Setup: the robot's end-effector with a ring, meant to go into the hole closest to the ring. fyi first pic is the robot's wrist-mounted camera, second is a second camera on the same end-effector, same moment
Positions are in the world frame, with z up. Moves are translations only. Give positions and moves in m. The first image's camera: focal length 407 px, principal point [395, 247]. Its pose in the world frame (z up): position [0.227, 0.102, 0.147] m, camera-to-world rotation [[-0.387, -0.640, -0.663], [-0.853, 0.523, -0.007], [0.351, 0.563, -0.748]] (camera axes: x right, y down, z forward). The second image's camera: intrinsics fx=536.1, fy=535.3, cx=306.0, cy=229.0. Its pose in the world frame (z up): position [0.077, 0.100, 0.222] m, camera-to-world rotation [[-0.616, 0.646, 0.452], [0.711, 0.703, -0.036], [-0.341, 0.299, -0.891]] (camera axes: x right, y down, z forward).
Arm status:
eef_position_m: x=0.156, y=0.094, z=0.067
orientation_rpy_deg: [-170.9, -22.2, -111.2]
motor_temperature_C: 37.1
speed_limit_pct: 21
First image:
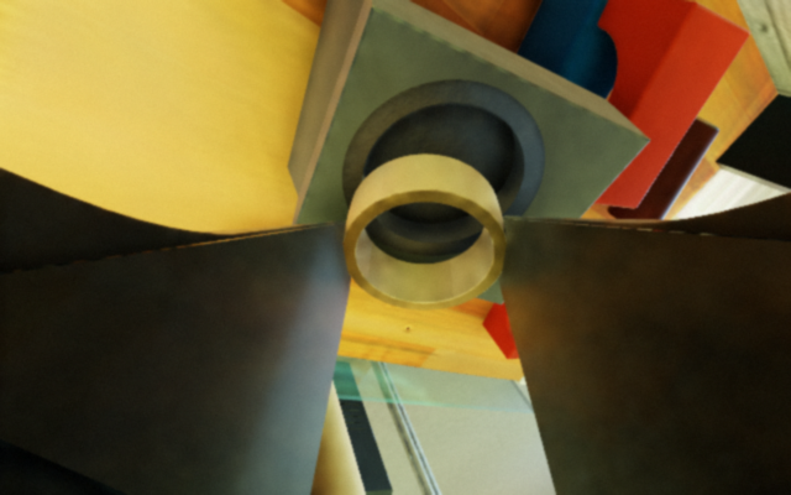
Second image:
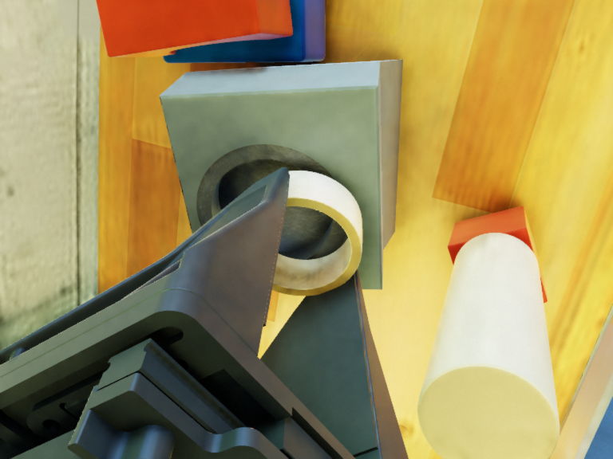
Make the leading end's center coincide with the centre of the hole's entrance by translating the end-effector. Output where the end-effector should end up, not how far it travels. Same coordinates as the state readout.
x=0.163, y=0.085, z=0.066
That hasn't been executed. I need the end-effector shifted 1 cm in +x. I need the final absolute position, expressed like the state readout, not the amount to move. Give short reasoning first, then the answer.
Now at x=0.156, y=0.094, z=0.067
Move by x=0.010, y=0.000, z=0.000
x: 0.156 + 0.010 = 0.166
y: 0.094 + 0.000 = 0.094
z: 0.067 + 0.000 = 0.067
=> x=0.166, y=0.094, z=0.067
